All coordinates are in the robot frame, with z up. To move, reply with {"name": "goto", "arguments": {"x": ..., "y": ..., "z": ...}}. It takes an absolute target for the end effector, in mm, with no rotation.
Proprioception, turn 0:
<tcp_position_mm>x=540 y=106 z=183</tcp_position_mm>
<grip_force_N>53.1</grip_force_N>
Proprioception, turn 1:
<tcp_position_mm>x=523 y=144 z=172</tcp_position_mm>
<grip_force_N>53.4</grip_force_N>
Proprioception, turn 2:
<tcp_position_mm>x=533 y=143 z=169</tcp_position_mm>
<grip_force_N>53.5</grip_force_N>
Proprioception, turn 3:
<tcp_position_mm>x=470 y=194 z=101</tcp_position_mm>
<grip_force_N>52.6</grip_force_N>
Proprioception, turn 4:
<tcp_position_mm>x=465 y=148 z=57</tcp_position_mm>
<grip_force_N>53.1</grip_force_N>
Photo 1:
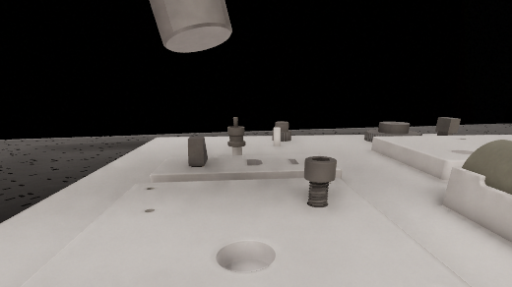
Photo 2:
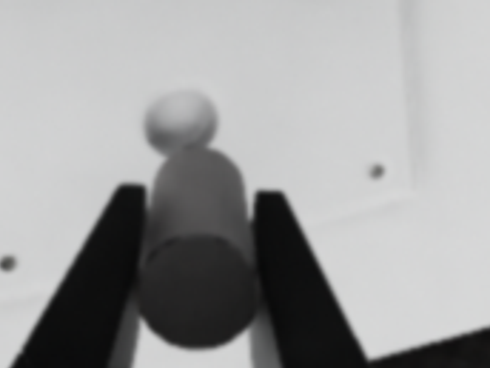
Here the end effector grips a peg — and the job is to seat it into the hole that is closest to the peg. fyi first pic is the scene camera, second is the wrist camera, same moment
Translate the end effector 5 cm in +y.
{"name": "goto", "arguments": {"x": 465, "y": 198, "z": 57}}
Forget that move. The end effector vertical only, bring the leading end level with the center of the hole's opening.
{"name": "goto", "arguments": {"x": 465, "y": 148, "z": 2}}
